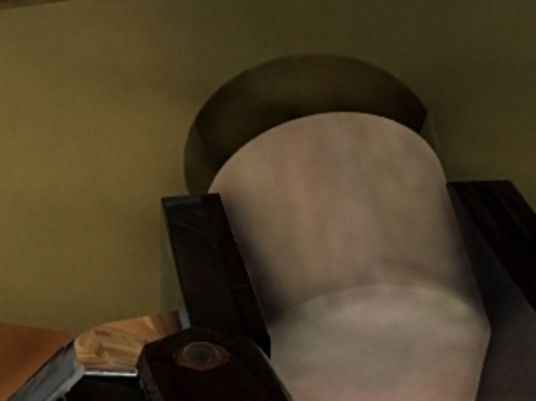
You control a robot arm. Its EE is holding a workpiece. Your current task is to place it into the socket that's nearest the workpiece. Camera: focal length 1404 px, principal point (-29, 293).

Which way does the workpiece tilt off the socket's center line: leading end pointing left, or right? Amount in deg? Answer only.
left, 9°
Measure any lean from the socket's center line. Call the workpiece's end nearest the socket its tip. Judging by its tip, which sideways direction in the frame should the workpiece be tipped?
Right
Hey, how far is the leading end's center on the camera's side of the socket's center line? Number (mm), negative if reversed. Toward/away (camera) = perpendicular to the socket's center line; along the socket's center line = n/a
0.6
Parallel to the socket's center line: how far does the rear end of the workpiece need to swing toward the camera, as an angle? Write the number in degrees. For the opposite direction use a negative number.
10
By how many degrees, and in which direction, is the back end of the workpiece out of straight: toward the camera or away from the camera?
10°, away from the camera
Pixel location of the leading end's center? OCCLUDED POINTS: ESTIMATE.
(321, 203)
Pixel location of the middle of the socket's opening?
(308, 164)
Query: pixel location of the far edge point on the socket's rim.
(309, 267)
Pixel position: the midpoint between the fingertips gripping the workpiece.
(328, 261)
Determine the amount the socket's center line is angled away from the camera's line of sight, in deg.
30°
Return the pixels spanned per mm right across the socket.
8.0
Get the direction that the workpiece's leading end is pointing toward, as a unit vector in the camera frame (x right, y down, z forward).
[0.01, -0.71, 0.71]
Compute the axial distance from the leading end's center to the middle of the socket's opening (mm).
10.4 mm
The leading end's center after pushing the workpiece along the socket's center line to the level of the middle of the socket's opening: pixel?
(321, 160)
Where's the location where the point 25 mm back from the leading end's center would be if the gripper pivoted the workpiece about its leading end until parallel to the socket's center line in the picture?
(323, 324)
